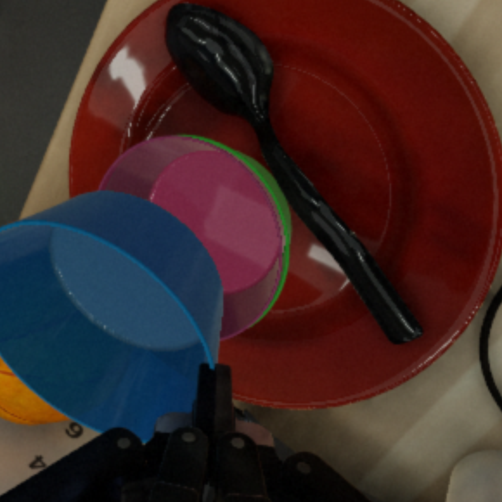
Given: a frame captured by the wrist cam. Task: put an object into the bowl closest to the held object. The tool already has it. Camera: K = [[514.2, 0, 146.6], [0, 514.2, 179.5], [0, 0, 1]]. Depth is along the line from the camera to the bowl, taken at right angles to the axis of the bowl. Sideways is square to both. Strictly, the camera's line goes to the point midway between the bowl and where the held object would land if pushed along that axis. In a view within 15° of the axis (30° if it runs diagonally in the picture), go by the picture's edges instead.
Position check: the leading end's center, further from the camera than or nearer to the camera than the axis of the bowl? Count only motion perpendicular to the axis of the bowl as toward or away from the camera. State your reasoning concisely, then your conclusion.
Leading end at (132, 273), bowl at (177, 241)
Gap along the axis ≈ 42.0 mm
Pushed straight in, it lands at (171, 250)
Its miss has a component of 9.5 px further from the camera
Scale that way ≈ 1.5 px/mm
Offset = 9.5 / 1.5 = 6.3 mm
=> Further
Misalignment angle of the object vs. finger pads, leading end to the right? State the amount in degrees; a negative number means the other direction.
17
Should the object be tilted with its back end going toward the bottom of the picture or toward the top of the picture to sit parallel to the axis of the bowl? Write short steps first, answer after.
Leading end at (132, 273)
30 mm back along its center line: (102, 312)
If it were straight, that would be at (96, 293)
The difference has a component of 19.9 px toward the bottom of the picture
At about 2.25 px/mm, that's 19.9 / 2.25 = 8.8 mm
Its back end leans asin(8.8 / 30) = 17° that way, so its leading end points toward the top of the picture
=> Up
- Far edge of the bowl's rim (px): (107, 280)
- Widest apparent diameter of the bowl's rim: 208 px
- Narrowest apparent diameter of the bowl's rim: 176 px
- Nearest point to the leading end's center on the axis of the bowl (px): (138, 262)
